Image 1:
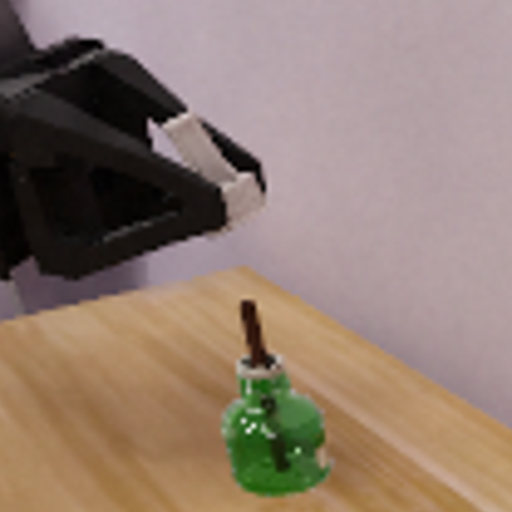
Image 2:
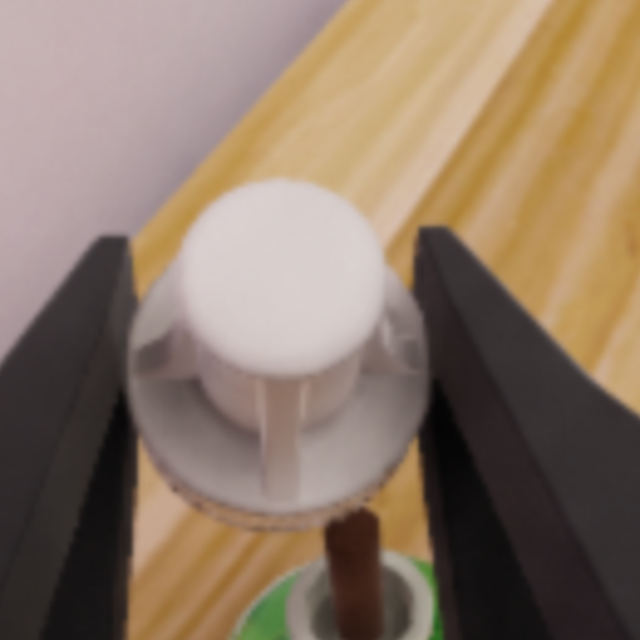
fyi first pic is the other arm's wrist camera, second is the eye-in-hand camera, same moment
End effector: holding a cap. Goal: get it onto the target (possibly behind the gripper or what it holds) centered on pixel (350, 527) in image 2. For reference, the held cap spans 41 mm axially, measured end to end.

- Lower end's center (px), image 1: [239, 221]
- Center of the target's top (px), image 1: [246, 302]
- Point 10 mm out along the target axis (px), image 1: [241, 278]
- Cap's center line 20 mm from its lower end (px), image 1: [210, 172]
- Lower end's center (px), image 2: [276, 393]
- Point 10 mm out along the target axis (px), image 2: [347, 489]
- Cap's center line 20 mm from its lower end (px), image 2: [278, 345]
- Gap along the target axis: 31 mm
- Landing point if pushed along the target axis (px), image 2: [300, 529]
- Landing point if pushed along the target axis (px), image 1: [255, 297]
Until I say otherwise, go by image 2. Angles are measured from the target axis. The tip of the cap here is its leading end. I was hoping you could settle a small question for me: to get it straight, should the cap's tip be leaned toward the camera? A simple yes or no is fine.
Yes
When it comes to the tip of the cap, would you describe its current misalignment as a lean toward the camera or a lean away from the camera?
Away
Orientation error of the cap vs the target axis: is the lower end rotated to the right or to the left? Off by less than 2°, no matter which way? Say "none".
Left
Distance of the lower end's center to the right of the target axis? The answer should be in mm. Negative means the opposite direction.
-6
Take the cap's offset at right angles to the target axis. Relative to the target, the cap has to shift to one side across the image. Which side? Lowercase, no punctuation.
right
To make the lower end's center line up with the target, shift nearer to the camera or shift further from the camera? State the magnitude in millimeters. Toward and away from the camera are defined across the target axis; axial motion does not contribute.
1 mm nearer
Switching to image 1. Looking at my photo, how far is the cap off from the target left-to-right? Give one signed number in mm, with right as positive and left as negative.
+4 mm
